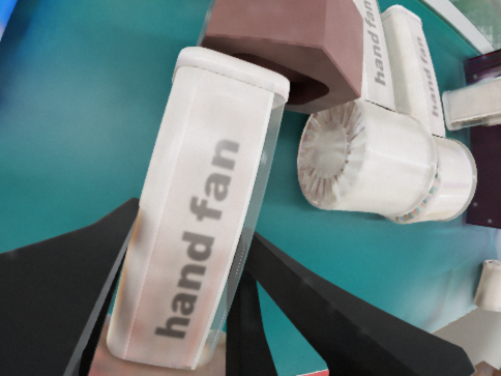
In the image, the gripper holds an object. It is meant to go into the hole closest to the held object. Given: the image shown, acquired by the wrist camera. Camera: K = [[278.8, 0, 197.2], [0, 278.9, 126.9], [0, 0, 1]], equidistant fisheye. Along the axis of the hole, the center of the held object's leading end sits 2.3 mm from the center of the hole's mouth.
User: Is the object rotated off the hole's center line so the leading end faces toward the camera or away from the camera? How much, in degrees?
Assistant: 1° toward
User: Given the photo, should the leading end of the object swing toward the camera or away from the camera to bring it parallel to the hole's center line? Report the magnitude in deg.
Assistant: 1° away
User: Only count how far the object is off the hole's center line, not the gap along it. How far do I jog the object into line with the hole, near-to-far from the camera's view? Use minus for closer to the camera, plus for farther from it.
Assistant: +5 mm
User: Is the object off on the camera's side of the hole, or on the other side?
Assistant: the camera's side
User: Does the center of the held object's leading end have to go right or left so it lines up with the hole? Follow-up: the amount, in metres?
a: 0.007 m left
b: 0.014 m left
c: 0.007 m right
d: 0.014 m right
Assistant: d
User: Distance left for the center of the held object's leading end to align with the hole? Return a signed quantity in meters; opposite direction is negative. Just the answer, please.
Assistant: -0.014
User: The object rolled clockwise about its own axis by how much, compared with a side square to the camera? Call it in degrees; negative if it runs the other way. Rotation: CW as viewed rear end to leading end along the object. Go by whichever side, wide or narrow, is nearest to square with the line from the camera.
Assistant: 11
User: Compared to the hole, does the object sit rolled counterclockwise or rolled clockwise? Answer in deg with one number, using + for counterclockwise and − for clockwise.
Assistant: 1
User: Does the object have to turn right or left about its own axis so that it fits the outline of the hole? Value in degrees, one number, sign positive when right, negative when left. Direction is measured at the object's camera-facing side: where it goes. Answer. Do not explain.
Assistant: 1
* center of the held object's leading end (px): (230, 74)
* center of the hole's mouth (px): (270, 82)
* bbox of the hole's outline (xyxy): [216, 53, 329, 105]
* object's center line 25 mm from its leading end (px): (212, 144)
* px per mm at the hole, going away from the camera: 1.1
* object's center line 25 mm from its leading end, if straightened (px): (212, 144)
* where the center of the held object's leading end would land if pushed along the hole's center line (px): (232, 68)
